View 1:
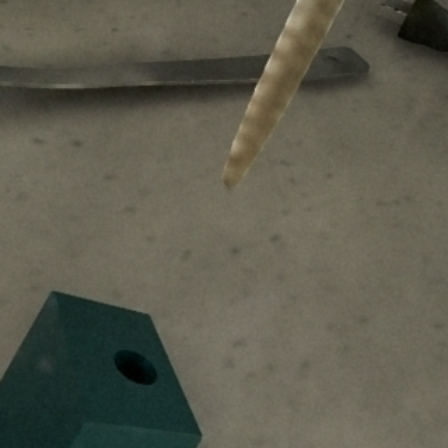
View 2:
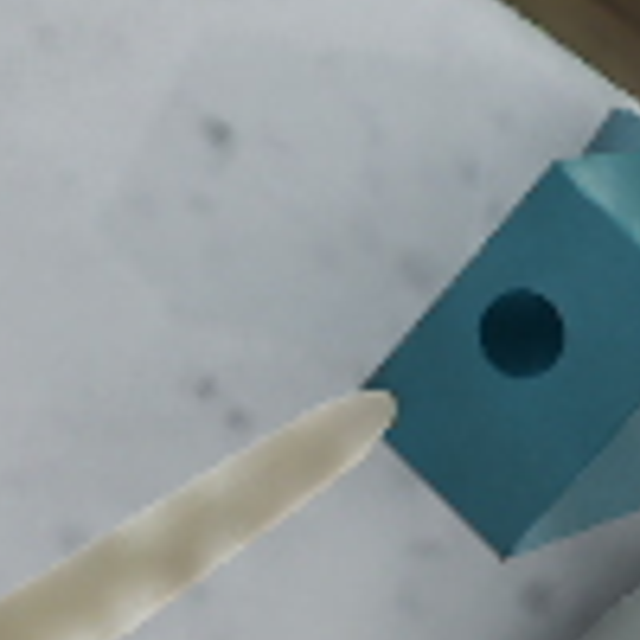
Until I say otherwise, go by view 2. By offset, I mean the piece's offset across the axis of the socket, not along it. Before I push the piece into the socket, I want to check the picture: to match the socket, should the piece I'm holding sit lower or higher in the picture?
higher
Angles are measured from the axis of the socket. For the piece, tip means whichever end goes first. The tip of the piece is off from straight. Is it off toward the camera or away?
away
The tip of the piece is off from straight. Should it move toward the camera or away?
toward
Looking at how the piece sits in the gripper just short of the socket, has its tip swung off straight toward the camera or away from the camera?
Its tip has swung 8.7° away from the camera.
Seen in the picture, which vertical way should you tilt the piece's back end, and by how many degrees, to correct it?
Up, 5.0°
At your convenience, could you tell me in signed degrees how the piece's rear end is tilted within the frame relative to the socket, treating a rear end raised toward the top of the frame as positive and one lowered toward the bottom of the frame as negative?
-5.0°
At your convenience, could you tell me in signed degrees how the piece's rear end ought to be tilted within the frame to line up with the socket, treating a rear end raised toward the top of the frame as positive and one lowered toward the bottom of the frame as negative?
+5.0°
